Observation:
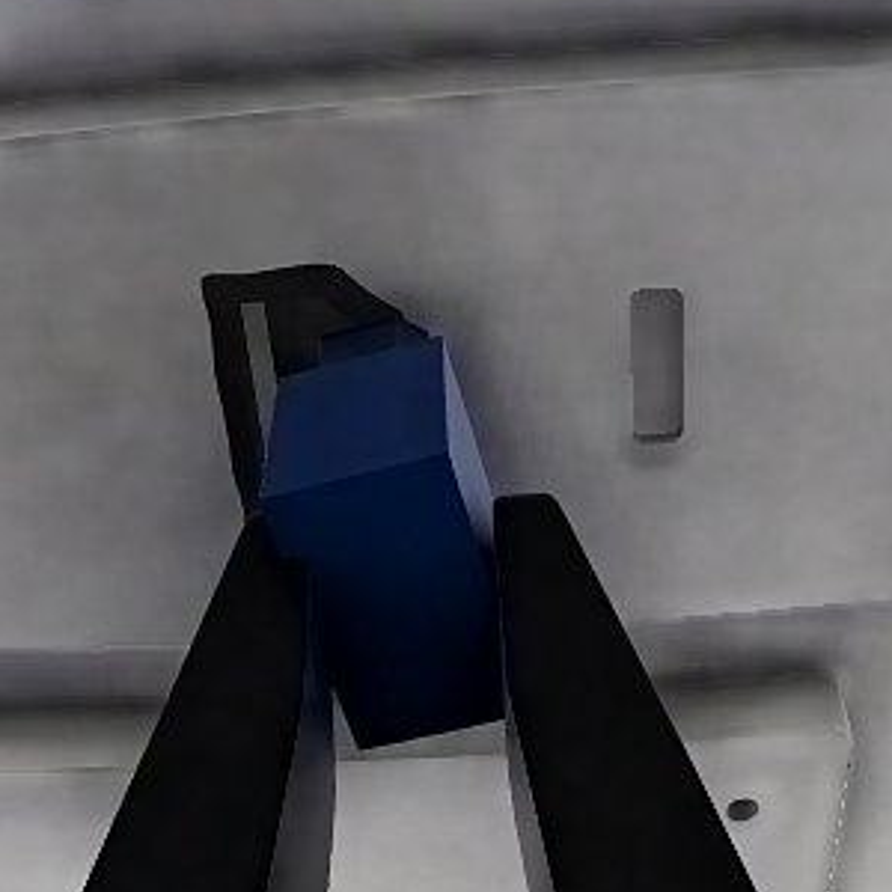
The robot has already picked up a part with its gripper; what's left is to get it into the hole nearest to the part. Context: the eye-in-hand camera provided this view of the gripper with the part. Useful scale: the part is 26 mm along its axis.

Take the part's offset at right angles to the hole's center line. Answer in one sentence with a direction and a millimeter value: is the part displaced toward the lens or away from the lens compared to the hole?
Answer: It is displaced 1.0 mm toward the lens.
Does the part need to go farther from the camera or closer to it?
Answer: Farther from the camera, by 1.0 mm.
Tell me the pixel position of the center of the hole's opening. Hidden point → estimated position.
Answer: (315, 400)
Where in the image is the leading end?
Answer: (402, 413)
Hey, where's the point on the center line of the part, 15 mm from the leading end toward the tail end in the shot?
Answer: (401, 516)
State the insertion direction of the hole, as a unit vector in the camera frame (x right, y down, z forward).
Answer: [0.09, -0.49, 0.87]
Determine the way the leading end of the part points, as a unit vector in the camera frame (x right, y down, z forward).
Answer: [0.07, -0.43, 0.90]
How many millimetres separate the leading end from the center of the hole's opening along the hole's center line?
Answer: 2.5 mm
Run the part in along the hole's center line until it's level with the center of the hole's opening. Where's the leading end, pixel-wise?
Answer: (402, 397)
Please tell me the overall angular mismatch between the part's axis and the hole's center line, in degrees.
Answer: 4
